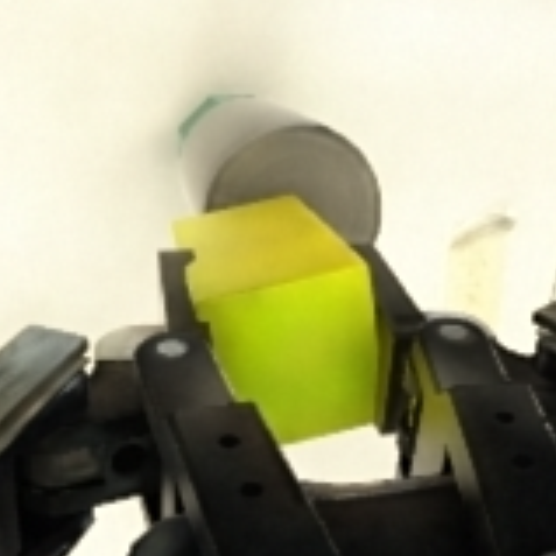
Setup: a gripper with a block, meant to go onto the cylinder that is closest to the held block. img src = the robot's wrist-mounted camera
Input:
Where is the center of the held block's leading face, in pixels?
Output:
[243, 268]
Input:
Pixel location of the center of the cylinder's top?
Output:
[296, 218]
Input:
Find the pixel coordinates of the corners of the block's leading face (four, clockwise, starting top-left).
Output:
[169, 220], [294, 193], [314, 313], [193, 340]
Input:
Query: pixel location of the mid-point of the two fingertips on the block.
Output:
[265, 292]
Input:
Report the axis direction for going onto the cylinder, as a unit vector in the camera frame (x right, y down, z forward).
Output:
[-0.02, -0.20, 0.98]
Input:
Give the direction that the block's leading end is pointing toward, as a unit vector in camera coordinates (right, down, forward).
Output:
[0.00, -0.16, 0.99]
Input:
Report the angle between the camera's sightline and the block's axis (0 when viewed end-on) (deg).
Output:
18
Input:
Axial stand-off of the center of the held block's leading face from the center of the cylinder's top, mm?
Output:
4 mm
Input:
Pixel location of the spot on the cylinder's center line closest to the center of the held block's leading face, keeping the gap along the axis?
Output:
[299, 222]
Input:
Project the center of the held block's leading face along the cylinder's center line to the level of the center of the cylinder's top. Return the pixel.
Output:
[241, 263]
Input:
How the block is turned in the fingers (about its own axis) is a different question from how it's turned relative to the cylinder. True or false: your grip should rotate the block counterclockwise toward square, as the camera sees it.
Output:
False
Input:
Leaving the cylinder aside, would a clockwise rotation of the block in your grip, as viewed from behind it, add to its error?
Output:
No
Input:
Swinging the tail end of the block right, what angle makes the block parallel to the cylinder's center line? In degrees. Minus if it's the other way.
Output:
1
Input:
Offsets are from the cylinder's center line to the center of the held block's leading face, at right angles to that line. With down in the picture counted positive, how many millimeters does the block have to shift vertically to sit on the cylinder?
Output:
-11 mm
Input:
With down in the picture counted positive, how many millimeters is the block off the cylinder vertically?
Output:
11 mm
